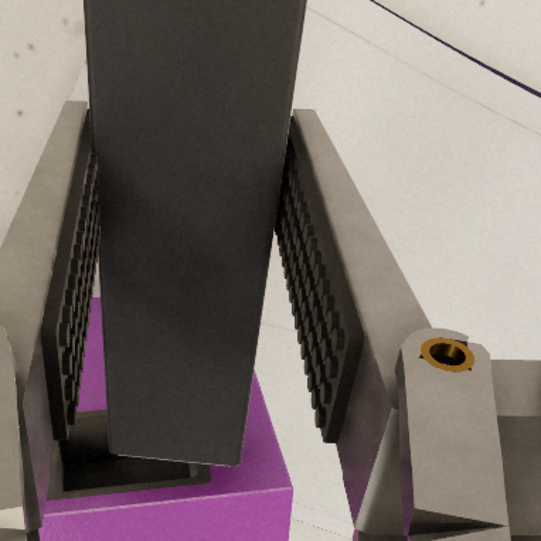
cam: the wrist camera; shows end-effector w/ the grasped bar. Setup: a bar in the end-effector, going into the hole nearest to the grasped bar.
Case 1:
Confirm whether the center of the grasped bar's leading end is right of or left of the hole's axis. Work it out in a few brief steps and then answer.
Leading end at (179, 427), hole at (123, 447)
Gap along the axis ≈ 11.6 mm
Pushed straight in, it lands at (180, 457)
Its miss has a component of 56.4 px right
Scale that way ≈ 3.46 px/mm
Offset = 56.4 / 3.46 = 16.3 mm
Answer: right
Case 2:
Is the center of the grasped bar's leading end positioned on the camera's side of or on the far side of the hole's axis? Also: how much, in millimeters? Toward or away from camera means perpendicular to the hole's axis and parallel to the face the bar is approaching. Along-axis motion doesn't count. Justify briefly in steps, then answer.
Leading end at (179, 427), hole at (123, 447)
Gap along the axis ≈ 11.6 mm
Pushed straight in, it lands at (180, 457)
Its miss has a component of 14.7 px towards the camera
Scale that way ≈ 2.39 px/mm
Offset = 14.7 / 2.39 = 6.2 mm
Answer: 6.2 mm to the camera's side
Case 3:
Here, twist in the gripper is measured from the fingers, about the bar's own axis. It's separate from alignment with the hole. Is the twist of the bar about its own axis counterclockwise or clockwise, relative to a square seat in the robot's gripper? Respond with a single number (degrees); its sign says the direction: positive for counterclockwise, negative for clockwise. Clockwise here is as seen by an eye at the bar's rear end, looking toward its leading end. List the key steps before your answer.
Across its leading end, its midline runs from (116, 420) to (242, 433)
Square in the fingers, that would run from (115, 426) to (242, 428)
So it's rolled about 7° clockwise
Answer: -7
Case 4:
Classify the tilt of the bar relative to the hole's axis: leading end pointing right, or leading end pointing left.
left
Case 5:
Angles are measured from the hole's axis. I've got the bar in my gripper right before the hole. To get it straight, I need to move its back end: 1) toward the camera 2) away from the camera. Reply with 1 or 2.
2
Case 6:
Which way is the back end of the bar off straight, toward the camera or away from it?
Toward the camera, by 7°.
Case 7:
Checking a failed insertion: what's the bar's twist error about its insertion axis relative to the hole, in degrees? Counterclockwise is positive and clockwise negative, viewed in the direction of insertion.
-13°
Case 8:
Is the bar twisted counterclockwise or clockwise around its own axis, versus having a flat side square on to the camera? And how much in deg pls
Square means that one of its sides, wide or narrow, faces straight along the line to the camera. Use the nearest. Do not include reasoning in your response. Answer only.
4 degrees clockwise
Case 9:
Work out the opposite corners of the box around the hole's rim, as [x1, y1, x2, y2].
[52, 407, 198, 492]
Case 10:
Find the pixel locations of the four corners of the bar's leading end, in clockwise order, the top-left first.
(123, 388), (244, 400), (239, 469), (108, 456)
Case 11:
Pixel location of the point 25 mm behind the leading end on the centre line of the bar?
(182, 360)
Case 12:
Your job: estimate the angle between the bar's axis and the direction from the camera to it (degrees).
42
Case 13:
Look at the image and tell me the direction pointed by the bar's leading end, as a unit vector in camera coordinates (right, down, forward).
[-0.05, 0.70, 0.71]
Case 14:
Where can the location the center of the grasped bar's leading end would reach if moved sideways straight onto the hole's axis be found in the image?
(119, 417)
